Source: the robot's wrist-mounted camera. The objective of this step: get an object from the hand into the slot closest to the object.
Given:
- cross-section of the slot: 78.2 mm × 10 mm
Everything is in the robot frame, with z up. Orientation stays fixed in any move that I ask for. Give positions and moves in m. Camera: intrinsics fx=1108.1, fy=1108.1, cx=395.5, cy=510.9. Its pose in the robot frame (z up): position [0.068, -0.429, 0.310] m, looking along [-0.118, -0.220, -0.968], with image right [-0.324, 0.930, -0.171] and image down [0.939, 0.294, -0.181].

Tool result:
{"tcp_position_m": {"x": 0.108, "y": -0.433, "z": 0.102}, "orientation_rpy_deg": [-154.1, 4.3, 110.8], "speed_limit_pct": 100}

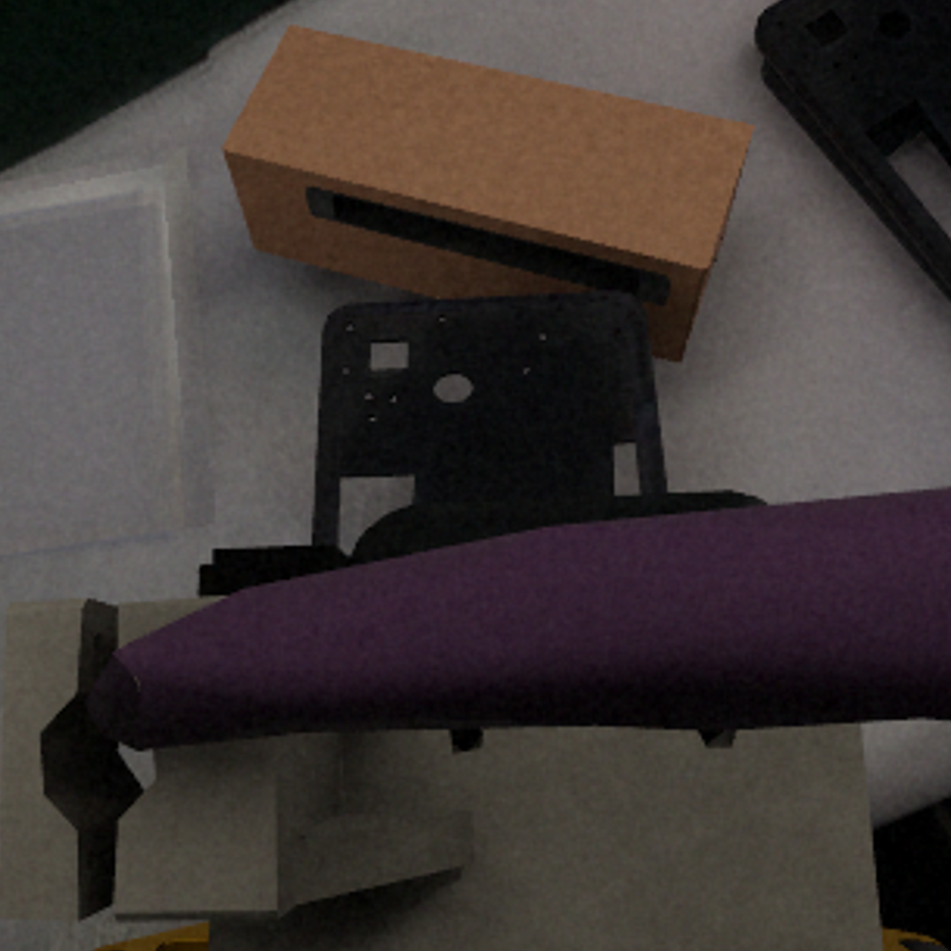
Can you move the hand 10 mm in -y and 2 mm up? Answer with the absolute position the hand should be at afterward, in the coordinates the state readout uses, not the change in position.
{"x": 0.108, "y": -0.443, "z": 0.104}
